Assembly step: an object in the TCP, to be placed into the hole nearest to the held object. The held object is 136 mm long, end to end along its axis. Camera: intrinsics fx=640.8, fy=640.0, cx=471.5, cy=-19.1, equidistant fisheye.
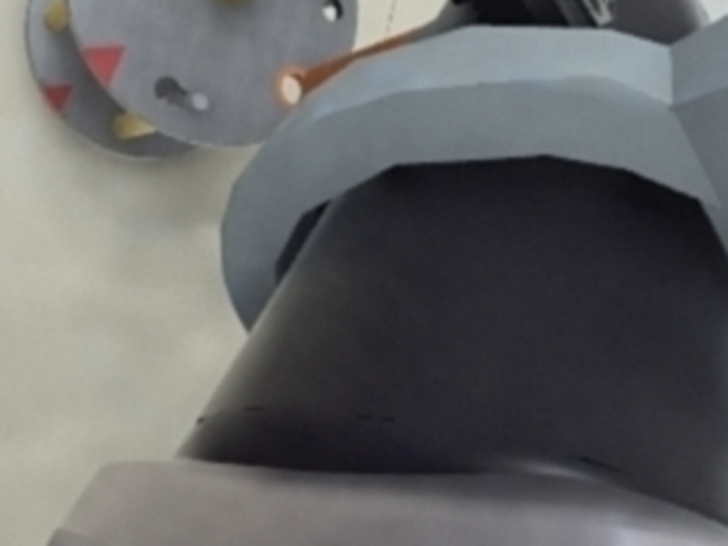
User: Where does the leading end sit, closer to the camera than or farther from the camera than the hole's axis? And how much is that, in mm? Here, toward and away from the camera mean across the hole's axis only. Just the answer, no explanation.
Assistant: Closer, 4.4 mm
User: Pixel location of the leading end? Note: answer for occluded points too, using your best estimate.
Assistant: (311, 84)
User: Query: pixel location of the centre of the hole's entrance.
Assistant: (294, 88)
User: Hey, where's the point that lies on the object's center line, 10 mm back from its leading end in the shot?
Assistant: (325, 79)
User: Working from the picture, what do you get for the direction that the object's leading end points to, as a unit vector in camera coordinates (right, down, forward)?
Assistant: [-0.71, 0.30, 0.64]
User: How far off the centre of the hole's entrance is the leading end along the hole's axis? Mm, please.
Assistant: 19.6 mm
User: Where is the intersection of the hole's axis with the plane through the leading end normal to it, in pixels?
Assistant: (320, 80)
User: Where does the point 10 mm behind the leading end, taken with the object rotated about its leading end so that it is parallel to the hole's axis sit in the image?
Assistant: (325, 80)
